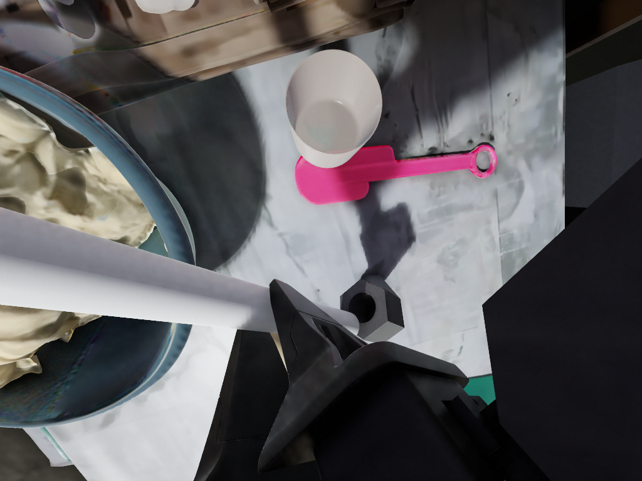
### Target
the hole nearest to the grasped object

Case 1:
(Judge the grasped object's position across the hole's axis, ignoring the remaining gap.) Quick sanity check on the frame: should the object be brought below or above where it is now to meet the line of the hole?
Above

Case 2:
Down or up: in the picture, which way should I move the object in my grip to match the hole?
up

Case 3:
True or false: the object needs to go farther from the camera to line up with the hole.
False

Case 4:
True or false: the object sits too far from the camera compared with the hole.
True

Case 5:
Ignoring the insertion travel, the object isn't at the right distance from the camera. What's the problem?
It's too far from the camera.

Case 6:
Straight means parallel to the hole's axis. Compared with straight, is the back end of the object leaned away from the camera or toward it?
Toward the camera

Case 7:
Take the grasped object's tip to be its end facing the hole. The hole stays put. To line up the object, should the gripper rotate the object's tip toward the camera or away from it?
Rotate the tip 2.4° toward the camera.

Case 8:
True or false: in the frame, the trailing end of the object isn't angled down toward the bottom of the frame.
False
